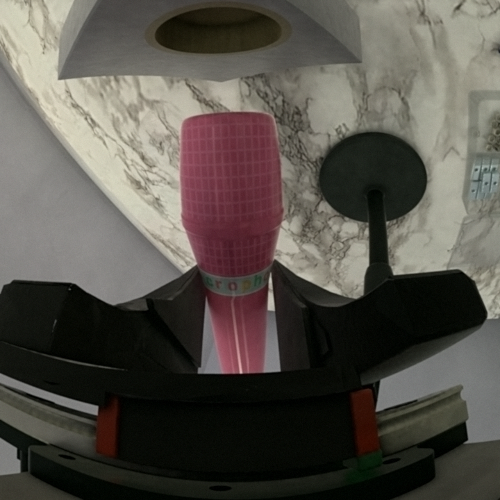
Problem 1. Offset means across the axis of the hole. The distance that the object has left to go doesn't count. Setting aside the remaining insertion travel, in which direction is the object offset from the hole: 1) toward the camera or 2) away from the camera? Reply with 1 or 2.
2
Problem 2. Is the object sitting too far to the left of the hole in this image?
No
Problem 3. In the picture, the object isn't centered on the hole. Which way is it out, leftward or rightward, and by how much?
Rightward, 3.2 mm
